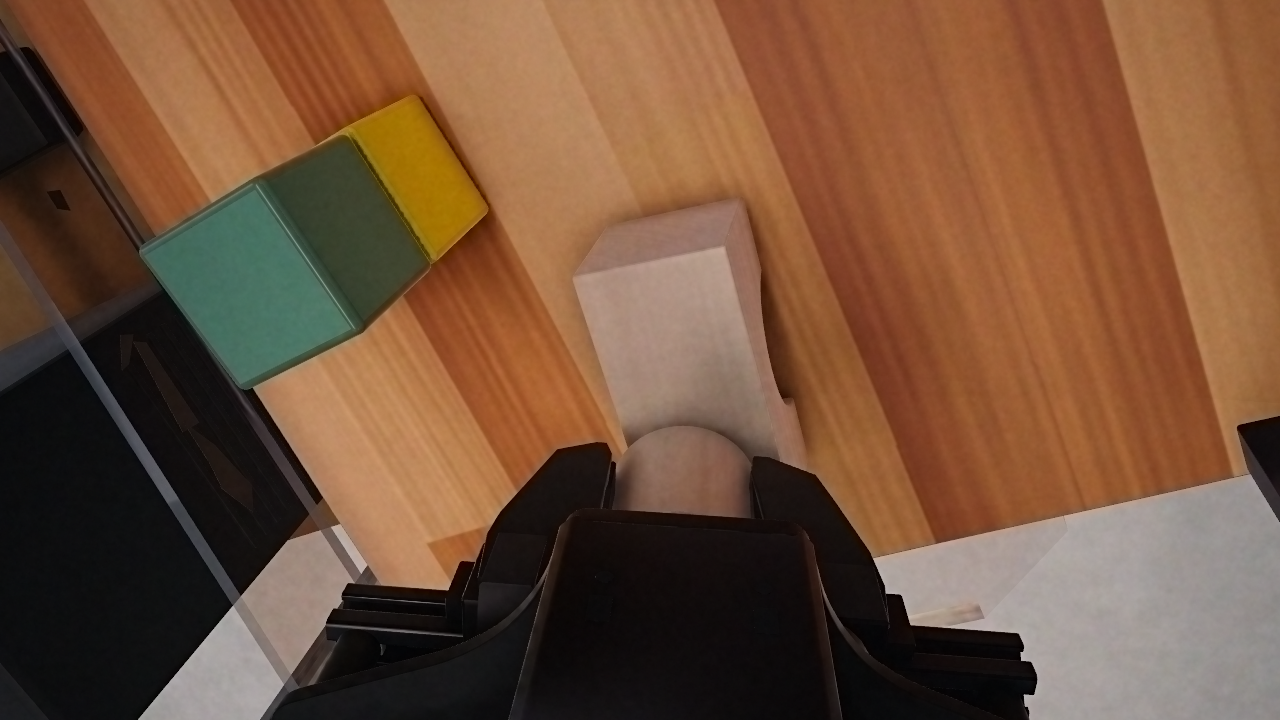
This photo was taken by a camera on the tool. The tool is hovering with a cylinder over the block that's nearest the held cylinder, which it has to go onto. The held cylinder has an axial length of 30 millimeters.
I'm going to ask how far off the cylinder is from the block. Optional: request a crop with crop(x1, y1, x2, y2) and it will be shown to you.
crop(350, 0, 1070, 720)
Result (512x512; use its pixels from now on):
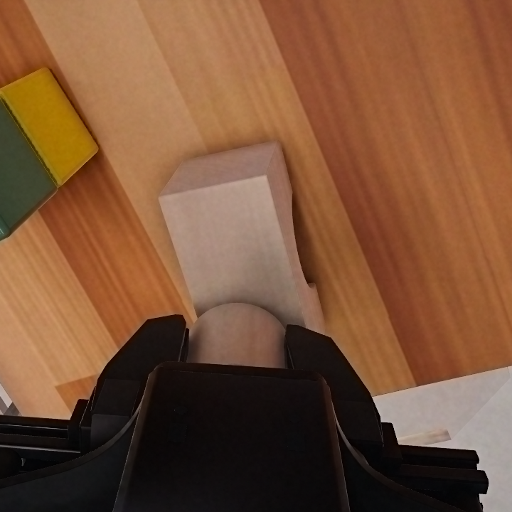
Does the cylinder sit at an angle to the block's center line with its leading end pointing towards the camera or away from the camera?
Away
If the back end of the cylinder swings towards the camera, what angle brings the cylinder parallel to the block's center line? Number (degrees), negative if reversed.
-5
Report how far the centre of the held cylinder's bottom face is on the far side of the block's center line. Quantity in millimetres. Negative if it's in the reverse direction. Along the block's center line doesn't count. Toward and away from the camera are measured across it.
+15.2
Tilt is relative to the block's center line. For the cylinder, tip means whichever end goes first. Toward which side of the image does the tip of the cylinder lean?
Left
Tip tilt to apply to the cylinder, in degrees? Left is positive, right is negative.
-7°
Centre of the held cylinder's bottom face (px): [237, 348]
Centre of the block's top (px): [241, 292]
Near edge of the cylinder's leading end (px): [250, 303]
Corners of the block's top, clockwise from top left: [156, 196], [267, 174], [320, 379], [220, 391]
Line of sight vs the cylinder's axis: 31°
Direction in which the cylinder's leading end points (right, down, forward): [0.07, -0.40, 0.92]
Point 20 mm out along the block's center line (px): [228, 333]
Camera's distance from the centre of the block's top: 18.9 cm
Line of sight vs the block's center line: 31°
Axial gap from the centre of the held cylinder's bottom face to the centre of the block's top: 3.7 mm
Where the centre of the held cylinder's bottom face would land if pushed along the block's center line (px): [240, 341]
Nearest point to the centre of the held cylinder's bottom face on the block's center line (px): [239, 298]
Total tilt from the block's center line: 9°
